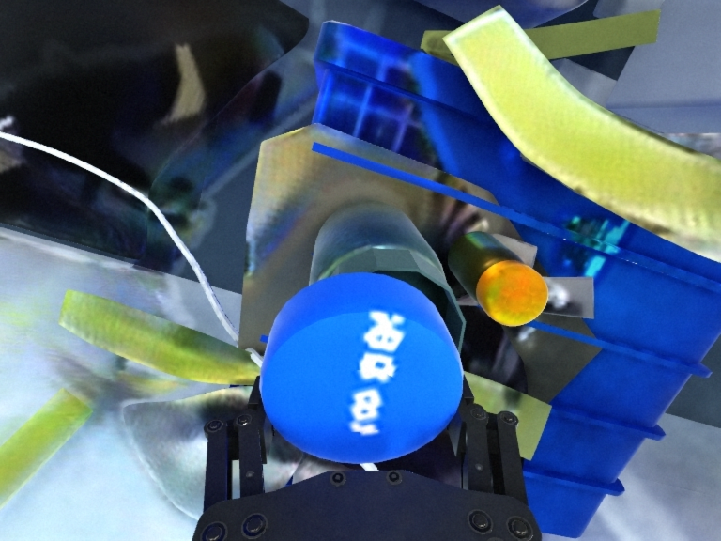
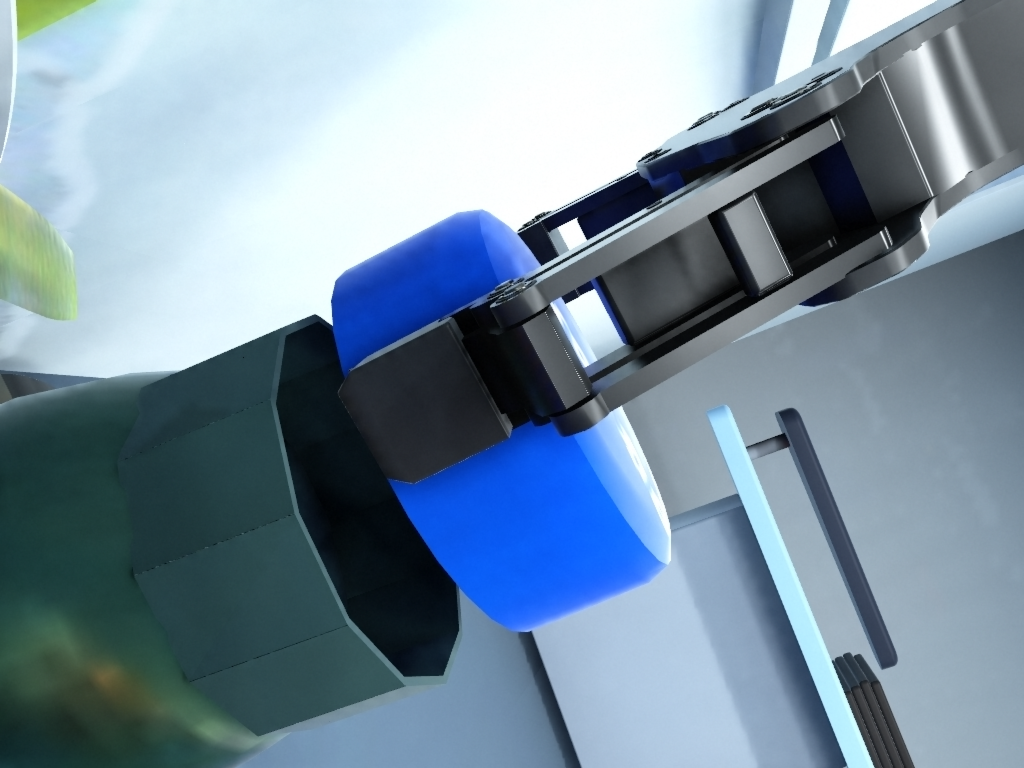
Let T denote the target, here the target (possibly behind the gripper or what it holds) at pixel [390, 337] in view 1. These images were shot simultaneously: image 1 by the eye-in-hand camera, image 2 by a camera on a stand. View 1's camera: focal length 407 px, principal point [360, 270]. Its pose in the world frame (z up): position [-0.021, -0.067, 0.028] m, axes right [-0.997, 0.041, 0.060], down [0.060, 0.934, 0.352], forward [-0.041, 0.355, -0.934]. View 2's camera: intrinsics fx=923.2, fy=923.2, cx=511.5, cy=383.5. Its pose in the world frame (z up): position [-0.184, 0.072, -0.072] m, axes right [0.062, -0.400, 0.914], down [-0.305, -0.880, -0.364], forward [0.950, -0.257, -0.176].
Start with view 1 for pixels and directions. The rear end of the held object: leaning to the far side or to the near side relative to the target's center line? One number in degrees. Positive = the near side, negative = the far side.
-5

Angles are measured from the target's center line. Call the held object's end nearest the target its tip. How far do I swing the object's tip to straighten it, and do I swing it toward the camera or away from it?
5°, away from the camera

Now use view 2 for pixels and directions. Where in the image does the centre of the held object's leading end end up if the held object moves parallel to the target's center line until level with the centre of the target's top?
[396, 464]

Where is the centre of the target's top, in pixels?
[380, 494]

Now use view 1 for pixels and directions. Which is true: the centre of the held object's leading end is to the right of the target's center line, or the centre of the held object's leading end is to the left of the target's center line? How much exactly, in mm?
14 mm left

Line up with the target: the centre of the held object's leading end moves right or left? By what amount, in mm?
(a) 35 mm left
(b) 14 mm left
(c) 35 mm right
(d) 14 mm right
d

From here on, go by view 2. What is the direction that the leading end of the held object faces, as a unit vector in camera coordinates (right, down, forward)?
[-0.87, 0.45, 0.18]

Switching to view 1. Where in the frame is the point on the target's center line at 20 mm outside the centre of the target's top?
[397, 362]

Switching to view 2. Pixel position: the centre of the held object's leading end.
[445, 445]

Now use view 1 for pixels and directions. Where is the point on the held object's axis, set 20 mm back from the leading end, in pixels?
[360, 383]

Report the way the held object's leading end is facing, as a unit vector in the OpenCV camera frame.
[-0.04, -0.44, 0.90]

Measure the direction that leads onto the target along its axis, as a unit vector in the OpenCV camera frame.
[-0.06, -0.35, 0.93]

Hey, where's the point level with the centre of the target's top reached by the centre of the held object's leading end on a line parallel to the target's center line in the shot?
[357, 338]

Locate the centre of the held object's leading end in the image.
[358, 350]
